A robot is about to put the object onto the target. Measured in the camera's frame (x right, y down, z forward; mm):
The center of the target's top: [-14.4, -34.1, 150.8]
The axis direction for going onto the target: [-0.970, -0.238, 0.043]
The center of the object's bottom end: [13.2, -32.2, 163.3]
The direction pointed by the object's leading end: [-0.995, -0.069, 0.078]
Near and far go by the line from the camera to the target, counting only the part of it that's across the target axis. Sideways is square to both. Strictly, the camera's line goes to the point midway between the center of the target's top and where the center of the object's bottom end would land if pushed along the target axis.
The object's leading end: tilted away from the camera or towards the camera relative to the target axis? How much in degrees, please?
0 degrees

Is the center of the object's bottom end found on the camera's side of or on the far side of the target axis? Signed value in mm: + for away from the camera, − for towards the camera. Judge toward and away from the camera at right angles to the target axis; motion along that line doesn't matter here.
14.3

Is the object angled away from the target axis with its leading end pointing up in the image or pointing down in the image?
down

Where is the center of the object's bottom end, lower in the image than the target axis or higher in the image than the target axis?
higher
